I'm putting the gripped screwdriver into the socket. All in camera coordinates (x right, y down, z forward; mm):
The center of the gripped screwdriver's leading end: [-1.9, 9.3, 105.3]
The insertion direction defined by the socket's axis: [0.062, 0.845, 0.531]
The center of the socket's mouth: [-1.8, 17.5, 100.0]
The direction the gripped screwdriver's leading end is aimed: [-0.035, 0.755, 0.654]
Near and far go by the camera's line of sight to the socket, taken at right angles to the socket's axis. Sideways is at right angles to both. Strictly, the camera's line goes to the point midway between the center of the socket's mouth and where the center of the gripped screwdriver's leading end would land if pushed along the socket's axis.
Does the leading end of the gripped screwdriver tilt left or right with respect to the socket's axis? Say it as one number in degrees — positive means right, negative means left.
-5

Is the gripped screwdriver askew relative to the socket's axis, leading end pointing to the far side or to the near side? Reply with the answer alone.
Far side

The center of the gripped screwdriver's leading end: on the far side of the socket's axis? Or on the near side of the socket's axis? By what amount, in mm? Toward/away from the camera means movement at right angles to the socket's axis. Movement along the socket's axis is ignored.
Far side, 9 mm

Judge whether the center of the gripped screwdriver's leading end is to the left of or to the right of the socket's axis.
Right
